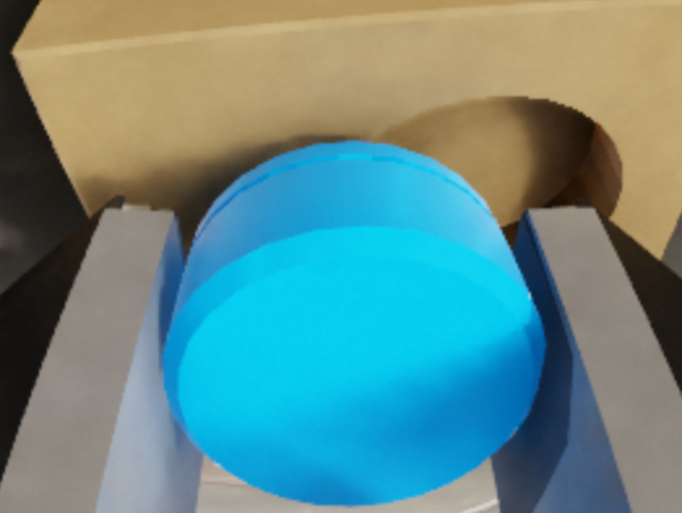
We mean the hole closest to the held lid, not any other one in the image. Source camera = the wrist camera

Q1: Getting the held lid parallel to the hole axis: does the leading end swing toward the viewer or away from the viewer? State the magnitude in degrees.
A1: 21 deg toward
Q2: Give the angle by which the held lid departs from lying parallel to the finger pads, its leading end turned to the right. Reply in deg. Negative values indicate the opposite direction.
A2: -1
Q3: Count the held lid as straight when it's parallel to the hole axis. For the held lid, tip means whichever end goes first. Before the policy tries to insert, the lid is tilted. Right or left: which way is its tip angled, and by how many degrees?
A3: Left, 3 degrees
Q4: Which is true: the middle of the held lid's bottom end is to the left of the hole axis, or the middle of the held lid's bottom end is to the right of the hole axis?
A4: Left
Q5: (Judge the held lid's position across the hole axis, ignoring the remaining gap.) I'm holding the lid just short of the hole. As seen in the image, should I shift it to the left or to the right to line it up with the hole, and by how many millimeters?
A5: To the right, 13.3 mm
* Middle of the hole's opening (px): [476, 215]
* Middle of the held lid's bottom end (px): [348, 286]
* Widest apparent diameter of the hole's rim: 308 px
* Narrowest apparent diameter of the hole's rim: 194 px
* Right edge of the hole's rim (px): [622, 188]
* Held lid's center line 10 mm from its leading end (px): [354, 356]
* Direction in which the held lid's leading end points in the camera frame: [-0.04, -0.33, 0.94]
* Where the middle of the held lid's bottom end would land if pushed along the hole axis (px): [344, 226]
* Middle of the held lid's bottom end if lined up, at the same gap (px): [489, 273]
